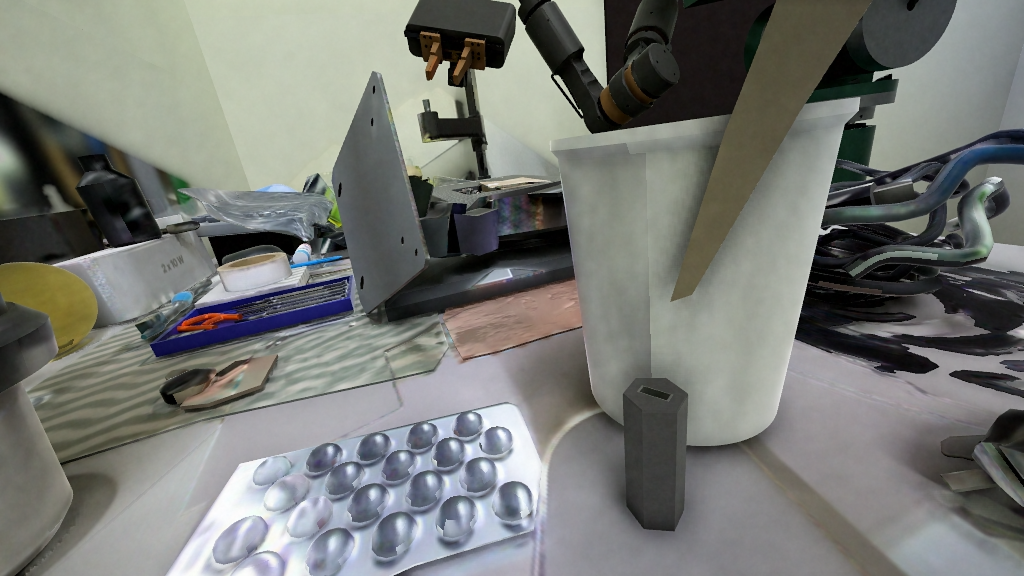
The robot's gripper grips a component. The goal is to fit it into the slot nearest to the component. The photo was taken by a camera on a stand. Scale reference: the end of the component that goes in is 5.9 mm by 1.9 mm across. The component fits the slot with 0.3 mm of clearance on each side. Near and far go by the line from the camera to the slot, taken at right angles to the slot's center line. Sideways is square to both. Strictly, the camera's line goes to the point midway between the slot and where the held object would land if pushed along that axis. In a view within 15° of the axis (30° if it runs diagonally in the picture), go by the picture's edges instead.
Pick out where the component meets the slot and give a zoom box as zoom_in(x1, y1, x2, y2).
zoom_in(540, 180, 820, 460)
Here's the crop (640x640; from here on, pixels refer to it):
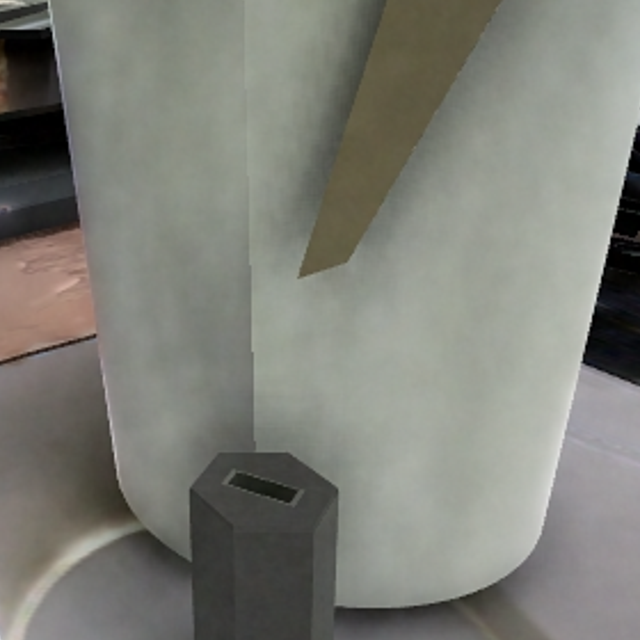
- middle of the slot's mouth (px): (262, 487)
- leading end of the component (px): (304, 277)
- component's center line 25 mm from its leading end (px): (422, 52)
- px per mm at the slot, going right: 10.1
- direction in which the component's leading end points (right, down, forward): [-0.17, 0.80, 0.57]
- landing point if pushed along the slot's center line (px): (301, 455)
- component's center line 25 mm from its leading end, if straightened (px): (309, 31)
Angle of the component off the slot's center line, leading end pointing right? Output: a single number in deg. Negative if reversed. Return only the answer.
-21
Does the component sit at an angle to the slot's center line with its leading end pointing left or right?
left
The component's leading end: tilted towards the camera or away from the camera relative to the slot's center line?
away
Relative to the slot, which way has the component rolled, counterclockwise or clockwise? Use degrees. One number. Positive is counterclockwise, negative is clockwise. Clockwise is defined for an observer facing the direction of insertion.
4
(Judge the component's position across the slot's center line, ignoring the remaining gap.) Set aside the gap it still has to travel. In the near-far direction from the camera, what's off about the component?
It's too far from the camera.
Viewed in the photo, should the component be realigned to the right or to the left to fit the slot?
Left
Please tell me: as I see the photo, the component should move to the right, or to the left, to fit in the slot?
To the left
